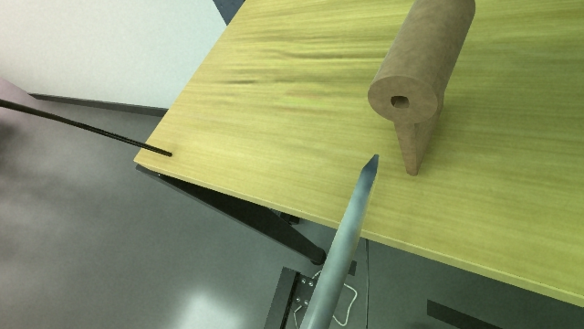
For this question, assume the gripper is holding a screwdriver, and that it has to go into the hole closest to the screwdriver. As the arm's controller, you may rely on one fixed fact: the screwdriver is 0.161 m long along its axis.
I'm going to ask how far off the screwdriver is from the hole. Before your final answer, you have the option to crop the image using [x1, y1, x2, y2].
[300, 70, 470, 240]
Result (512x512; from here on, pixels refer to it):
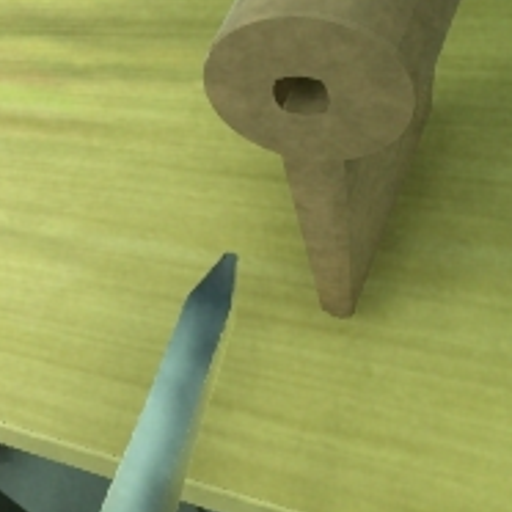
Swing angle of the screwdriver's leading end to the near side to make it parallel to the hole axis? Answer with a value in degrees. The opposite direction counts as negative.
+3
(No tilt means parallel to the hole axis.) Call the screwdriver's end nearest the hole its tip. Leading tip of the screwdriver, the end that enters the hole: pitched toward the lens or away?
Away
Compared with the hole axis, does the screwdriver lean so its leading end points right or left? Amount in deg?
Left, 4°
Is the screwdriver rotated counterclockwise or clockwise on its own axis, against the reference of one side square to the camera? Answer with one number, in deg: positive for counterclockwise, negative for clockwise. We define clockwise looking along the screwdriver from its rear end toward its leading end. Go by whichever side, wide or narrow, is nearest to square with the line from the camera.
+15
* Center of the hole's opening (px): (300, 96)
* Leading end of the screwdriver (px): (231, 256)
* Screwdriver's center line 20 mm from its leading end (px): (162, 446)
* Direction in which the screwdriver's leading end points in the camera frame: [0.43, -0.83, 0.35]
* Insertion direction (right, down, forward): [0.48, -0.83, 0.29]
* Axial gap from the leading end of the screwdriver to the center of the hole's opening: 20.7 mm
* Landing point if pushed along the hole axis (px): (305, 95)
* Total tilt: 5°
